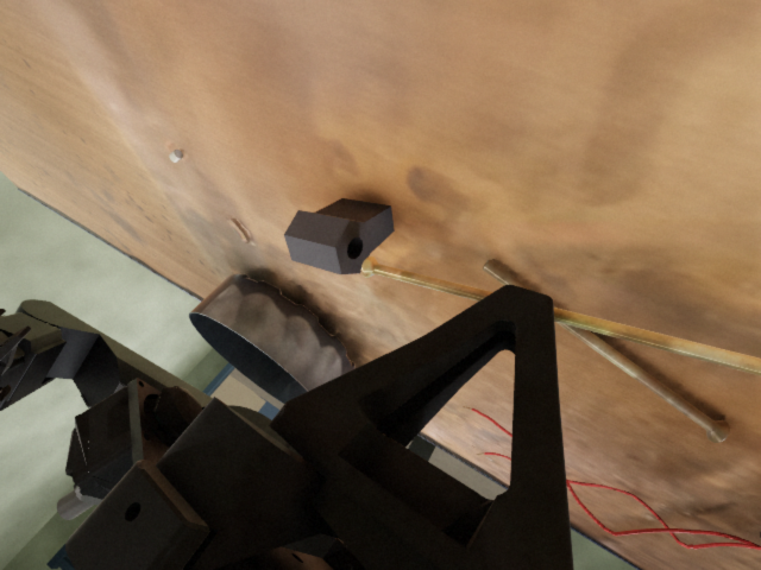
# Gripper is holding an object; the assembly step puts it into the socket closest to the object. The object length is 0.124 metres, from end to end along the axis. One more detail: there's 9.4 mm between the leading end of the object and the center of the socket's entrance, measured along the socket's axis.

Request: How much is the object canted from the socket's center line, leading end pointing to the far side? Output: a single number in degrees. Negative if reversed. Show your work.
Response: If it were straight, the object would be seen about 55° from end-on
It's seen about 58° from end-on
Its rear end leans 58 - 55 = 3° to the far side, so its leading end points to the near side
So: -3
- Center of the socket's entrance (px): [355, 248]
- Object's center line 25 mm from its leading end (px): [425, 281]
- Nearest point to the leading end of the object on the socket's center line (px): [374, 252]
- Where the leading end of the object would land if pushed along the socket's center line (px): [348, 261]
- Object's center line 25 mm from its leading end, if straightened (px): [423, 281]
